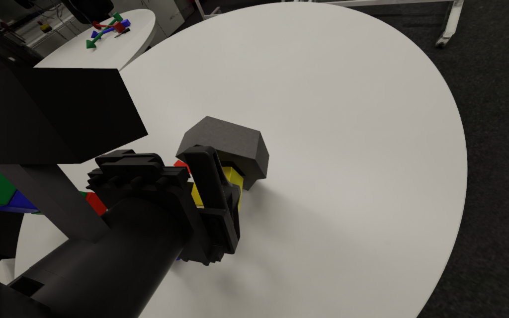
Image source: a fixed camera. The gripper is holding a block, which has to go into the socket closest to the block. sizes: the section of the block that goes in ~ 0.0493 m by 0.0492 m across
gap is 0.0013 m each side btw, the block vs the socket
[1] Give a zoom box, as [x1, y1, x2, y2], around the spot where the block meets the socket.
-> [160, 120, 260, 220]
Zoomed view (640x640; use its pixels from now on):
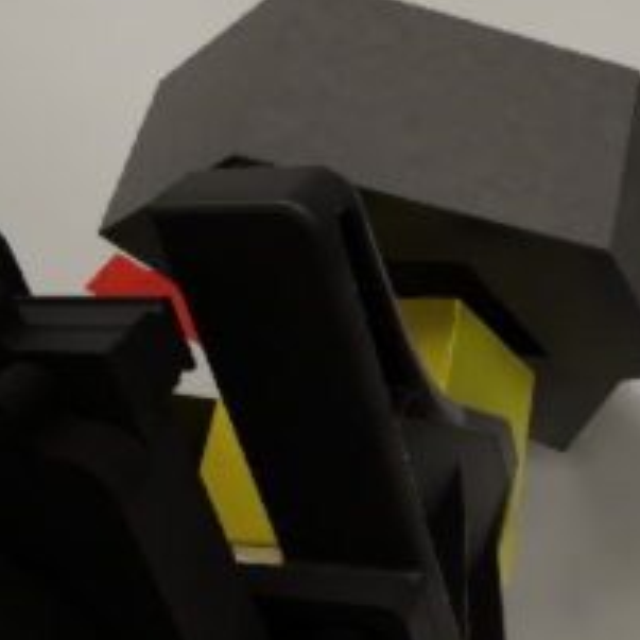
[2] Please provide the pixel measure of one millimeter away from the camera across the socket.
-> 1.5
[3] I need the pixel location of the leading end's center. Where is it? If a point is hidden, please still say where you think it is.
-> (398, 337)
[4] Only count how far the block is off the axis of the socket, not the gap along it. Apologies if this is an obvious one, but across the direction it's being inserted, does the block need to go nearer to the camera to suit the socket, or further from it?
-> nearer
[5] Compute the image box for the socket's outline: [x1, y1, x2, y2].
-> [233, 253, 550, 357]
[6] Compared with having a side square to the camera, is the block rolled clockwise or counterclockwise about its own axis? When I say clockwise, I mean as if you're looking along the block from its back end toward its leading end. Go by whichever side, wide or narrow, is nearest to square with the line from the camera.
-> Counterclockwise
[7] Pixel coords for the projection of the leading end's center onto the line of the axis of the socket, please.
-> (398, 325)
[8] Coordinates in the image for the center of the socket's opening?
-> (402, 309)
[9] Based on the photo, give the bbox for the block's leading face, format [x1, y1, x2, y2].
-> [240, 294, 536, 372]
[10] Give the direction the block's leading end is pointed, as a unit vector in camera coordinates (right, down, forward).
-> [0.09, -0.91, 0.41]
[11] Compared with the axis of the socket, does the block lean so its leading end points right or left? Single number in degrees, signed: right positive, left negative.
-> -4
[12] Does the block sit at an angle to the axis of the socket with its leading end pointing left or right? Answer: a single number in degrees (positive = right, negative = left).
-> -4
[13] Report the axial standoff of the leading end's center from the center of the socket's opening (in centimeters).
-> 0.4 cm
